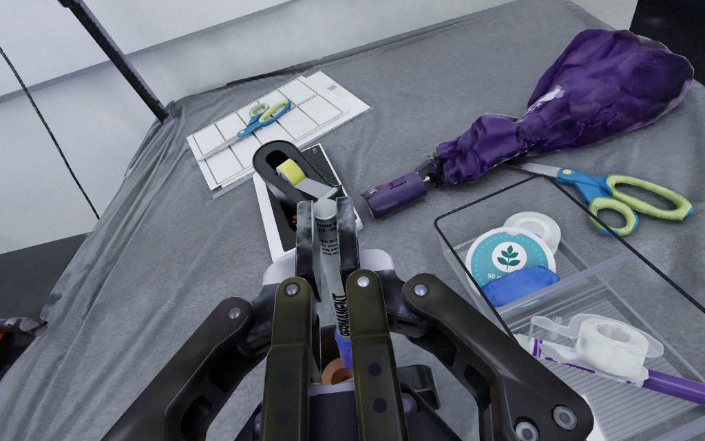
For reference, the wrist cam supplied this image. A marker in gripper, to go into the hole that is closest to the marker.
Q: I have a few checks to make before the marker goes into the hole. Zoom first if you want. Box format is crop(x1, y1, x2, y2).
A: crop(300, 300, 400, 400)
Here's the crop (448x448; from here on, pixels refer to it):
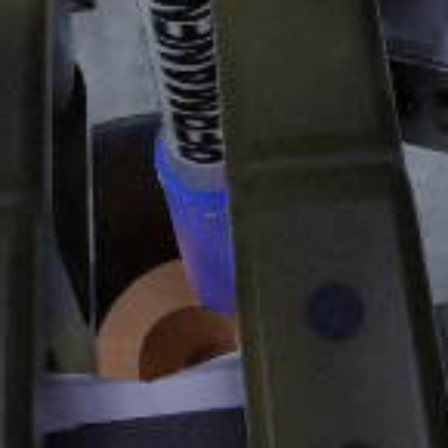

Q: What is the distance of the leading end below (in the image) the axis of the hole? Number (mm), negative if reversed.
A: -13

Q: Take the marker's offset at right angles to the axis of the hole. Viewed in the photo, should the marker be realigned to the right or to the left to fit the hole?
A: Left

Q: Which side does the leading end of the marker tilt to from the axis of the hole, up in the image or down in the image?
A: Down

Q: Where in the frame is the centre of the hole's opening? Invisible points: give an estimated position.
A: (187, 359)

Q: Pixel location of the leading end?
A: (232, 270)

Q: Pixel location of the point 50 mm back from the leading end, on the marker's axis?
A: (209, 138)

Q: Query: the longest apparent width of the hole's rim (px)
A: 111 px

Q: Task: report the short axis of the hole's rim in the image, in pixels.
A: 97 px

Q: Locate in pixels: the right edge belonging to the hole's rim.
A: (238, 355)

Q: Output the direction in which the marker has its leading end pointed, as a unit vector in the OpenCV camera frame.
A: [0.07, 0.68, 0.73]

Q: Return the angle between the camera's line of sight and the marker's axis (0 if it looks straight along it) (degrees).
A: 22 degrees

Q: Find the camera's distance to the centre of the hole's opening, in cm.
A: 29.4 cm

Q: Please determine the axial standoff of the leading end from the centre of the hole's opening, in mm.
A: 3 mm

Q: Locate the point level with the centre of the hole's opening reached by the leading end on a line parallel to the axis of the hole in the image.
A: (237, 276)

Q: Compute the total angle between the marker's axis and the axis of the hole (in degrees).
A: 11 degrees
